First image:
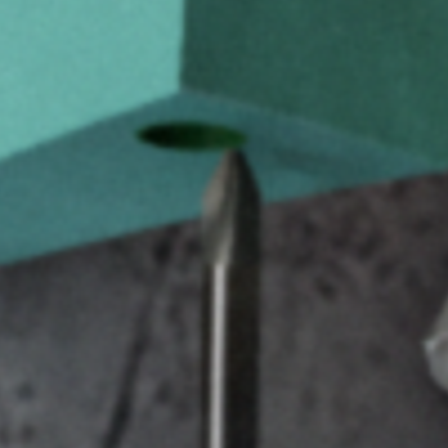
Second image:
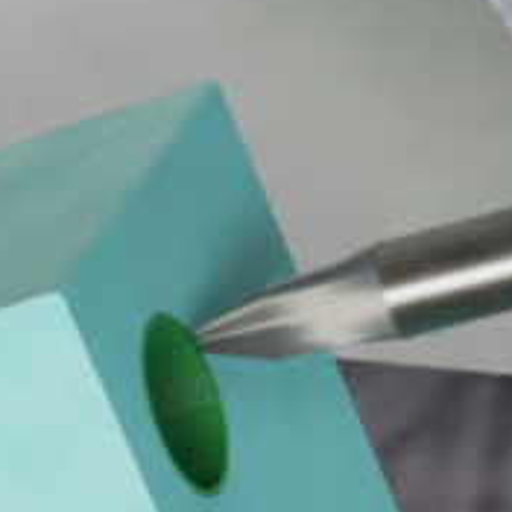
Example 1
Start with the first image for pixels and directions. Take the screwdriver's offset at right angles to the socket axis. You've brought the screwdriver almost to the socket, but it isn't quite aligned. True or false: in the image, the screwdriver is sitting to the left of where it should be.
False
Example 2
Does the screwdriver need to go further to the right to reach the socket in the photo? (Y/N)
N
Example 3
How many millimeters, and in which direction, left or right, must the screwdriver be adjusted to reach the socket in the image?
4.2 mm, left
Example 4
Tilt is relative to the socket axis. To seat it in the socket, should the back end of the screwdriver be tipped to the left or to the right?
left
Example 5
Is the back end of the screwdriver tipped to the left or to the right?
right
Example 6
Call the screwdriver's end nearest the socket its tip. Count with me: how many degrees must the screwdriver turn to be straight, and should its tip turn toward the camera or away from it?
6 degrees, away from the camera.
